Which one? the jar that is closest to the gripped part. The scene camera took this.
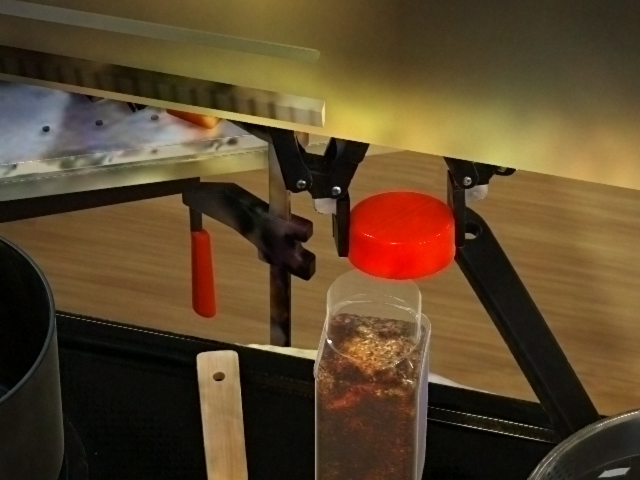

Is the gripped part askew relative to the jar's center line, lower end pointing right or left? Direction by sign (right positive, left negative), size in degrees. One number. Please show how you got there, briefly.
Lower end at (401, 251)
20 mm back along its center line: (400, 219)
If it were straight, that would be at (402, 223)
The difference has a component of 1.5 px left
At about 1.92 px/mm, that's 1.5 / 1.92 = 0.8 mm
Its back end leans asin(0.8 / 20) = 2° that way, so its lower end points right
Answer: 2
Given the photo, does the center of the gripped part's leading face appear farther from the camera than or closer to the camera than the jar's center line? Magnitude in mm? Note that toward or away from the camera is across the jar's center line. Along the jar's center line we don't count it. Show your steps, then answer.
Lower end at (401, 251), jar at (374, 298)
Gap along the axis ≈ 27.8 mm
Pushed straight on, it lands at (399, 290)
Its miss has a component of 9.7 px farther from the camera
Scale that way ≈ 1.29 px/mm
Offset = 9.7 / 1.29 = 7.5 mm
Answer: farther, 7.5 mm
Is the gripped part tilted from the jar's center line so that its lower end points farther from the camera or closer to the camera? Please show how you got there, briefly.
If it were straight, the gripped part would be seen about 48° from end-on
It's seen about 59° from end-on
Its back end leans 59 - 48 = 11° farther from the camera, so its lower end points closer to the camera
Answer: closer
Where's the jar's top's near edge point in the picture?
(372, 332)
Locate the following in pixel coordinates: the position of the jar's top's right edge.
(422, 300)
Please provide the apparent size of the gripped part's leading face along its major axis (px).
108 px
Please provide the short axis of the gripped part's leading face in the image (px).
55 px
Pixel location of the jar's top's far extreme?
(375, 266)
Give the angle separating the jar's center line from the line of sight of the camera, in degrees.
47°
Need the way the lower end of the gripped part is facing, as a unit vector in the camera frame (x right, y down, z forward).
[0.02, 0.86, 0.51]
